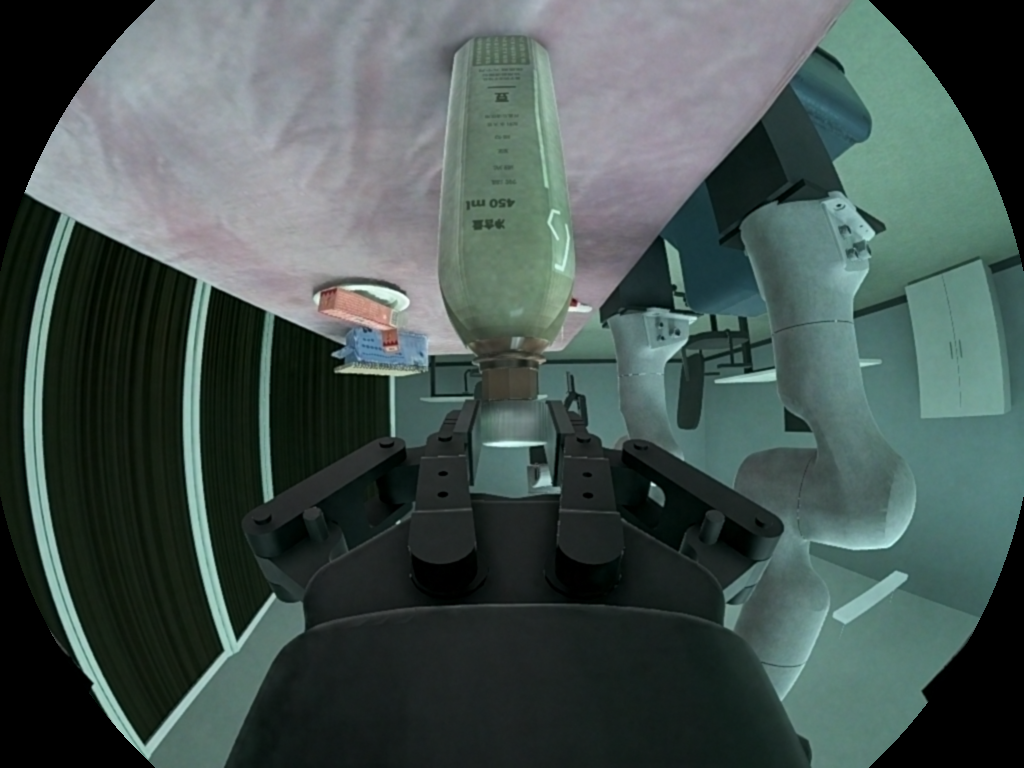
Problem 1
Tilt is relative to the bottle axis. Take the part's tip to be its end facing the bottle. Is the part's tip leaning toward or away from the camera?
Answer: It's leaning away from the camera.
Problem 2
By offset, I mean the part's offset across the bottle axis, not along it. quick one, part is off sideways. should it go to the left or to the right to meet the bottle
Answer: to the left
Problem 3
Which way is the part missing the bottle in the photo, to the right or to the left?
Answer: It's missing it to the right.
